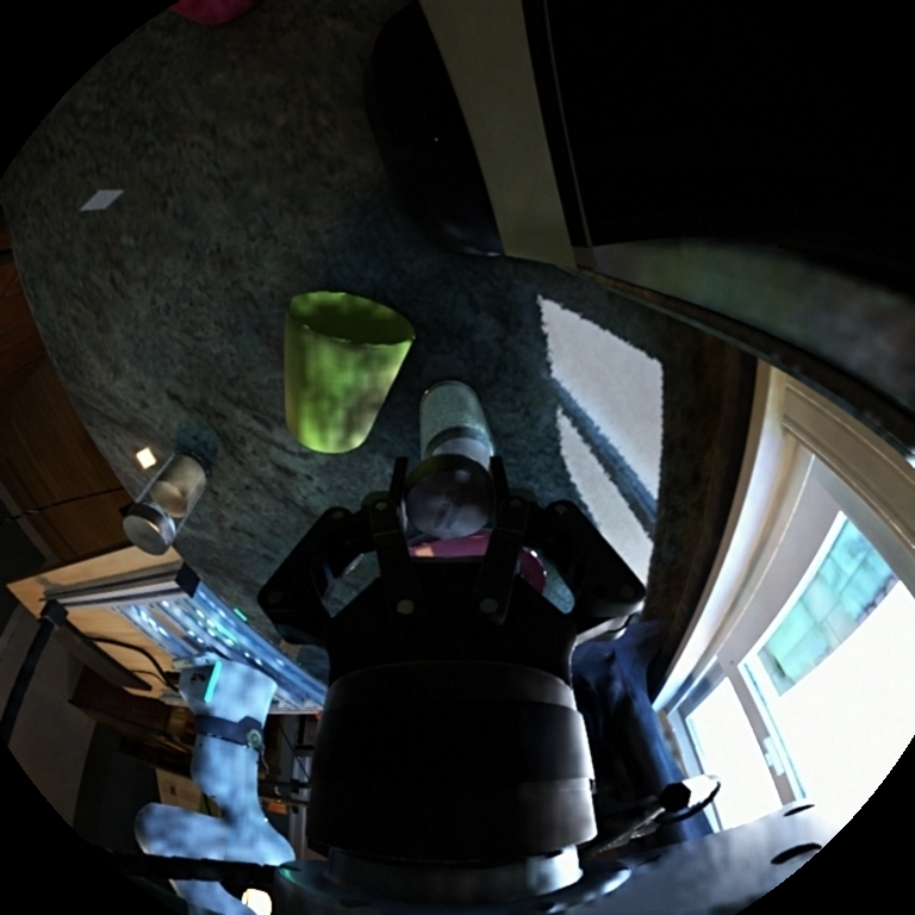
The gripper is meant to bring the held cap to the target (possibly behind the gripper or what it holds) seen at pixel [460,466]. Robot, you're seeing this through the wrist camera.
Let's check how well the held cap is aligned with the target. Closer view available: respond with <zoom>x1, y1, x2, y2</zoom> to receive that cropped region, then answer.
<zoom>380, 360, 570, 550</zoom>
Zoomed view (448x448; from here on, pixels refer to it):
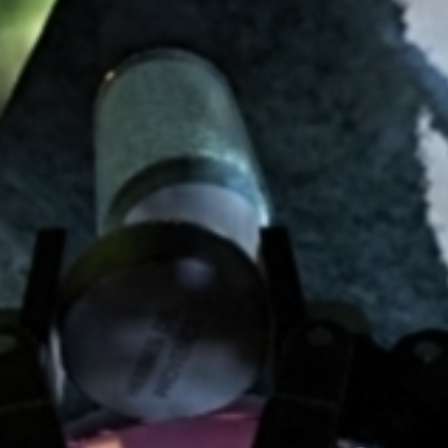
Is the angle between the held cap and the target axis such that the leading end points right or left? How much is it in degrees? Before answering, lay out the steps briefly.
Leading end at (162, 304)
10 mm back along its center line: (163, 334)
If it were straight, that would be at (166, 334)
The difference has a component of 2.7 px left
At about 4.84 px/mm, that's 2.7 / 4.84 = 0.6 mm
Its rear end leans asin(0.6 / 10) = 3° that way, so its leading end points right
=> 3° right
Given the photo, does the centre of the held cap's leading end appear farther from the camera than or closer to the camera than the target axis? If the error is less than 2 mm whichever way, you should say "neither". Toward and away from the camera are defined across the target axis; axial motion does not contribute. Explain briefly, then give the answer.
Leading end at (162, 304), target at (191, 251)
Gap along the axis ≈ 22.4 mm
Pushed straight on, it lands at (155, 246)
Its miss has a component of 9.8 px closer to the camera
Scale that way ≈ 3.44 px/mm
Offset = 9.8 / 3.44 = 2.8 mm
=> Closer
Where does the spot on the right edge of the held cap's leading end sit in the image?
(266, 292)
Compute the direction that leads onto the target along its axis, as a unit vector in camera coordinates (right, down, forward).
[-0.10, -0.55, 0.83]
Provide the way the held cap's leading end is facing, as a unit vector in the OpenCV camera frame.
[-0.04, -0.55, 0.83]
